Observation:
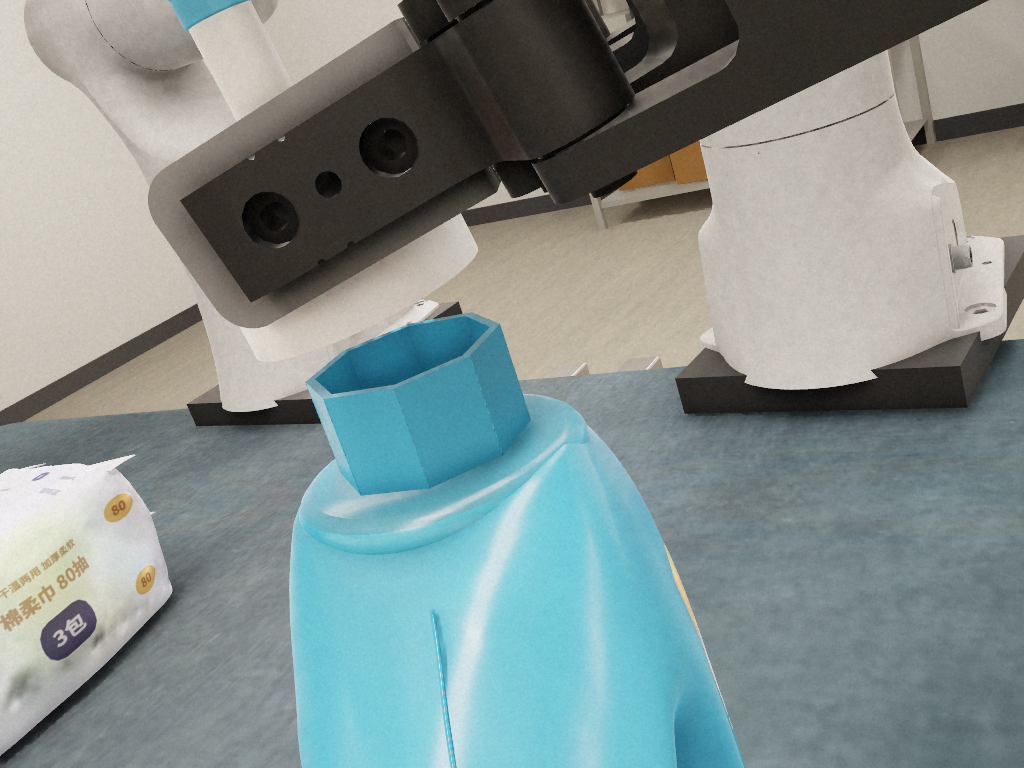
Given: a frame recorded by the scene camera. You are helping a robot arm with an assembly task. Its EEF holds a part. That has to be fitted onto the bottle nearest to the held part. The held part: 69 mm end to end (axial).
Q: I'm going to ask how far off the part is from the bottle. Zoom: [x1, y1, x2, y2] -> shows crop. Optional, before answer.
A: [200, 0, 770, 570]
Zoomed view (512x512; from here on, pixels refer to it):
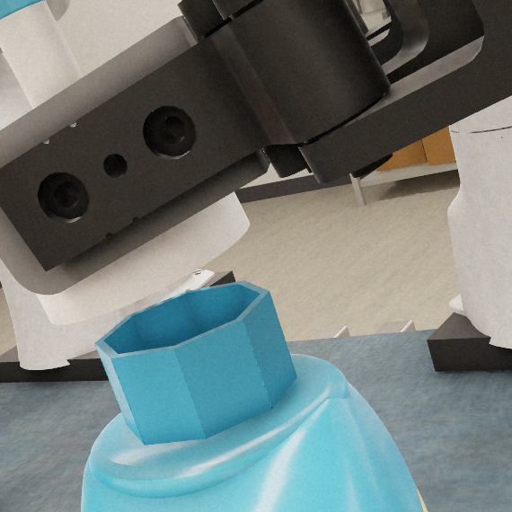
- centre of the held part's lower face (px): (150, 269)
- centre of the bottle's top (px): (181, 316)
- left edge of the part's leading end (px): (50, 319)
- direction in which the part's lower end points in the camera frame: [0.41, 0.86, 0.31]
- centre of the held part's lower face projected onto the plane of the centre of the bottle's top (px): (168, 320)
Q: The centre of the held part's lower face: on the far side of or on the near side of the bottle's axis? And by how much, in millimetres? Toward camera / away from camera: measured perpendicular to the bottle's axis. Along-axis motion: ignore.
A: far side, 0.8 mm
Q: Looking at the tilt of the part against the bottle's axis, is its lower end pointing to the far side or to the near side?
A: near side
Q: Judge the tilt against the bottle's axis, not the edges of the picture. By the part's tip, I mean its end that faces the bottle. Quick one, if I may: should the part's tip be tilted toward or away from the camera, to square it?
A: Away
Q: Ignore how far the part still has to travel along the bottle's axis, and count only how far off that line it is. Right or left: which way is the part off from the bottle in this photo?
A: It's off to the left.
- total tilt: 7 degrees
